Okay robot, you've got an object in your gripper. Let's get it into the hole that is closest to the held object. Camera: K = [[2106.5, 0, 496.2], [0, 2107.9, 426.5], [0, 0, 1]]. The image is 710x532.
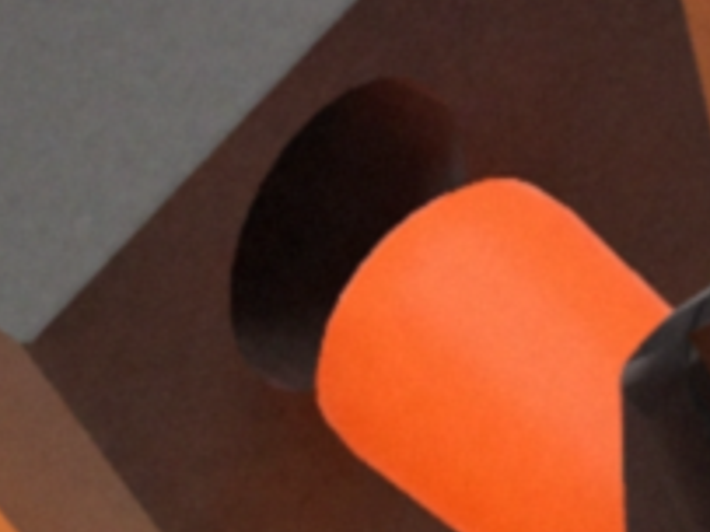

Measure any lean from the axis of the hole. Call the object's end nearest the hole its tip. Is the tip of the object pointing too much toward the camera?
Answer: Yes

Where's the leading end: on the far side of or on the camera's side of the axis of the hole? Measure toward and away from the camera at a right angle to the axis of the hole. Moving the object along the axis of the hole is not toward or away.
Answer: Far side

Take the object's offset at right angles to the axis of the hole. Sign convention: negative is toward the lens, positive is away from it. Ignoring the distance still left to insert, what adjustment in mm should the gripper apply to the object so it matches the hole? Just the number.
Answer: -10.2
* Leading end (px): (421, 297)
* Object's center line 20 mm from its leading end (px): (552, 409)
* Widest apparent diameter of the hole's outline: 340 px
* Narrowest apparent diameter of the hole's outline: 200 px
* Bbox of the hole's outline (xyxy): [229, 77, 466, 392]
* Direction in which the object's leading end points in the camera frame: [-0.68, -0.60, 0.42]
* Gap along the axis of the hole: 0.41 cm
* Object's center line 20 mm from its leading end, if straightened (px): (566, 375)
